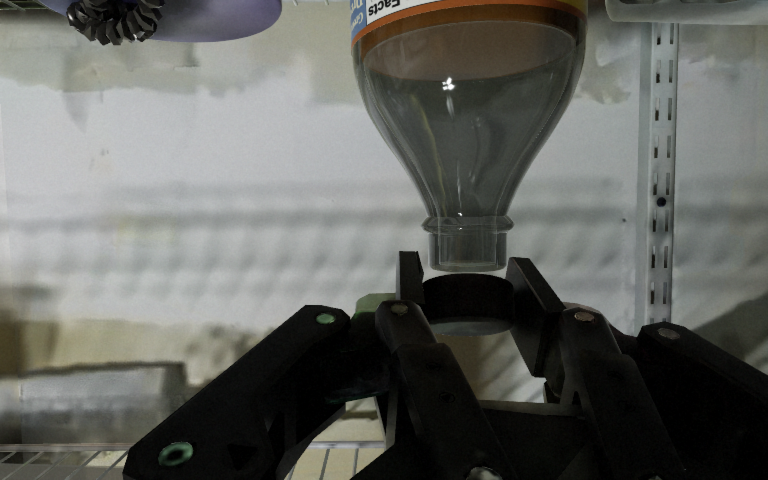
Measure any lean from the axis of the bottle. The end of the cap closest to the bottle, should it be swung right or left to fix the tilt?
It should be swung right.

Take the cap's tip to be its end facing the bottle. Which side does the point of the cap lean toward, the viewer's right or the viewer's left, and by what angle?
The viewer's left, 2°

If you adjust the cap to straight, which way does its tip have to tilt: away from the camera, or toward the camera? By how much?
Toward the camera, 27 degrees

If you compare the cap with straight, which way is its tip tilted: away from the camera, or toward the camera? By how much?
Away from the camera, 27 degrees
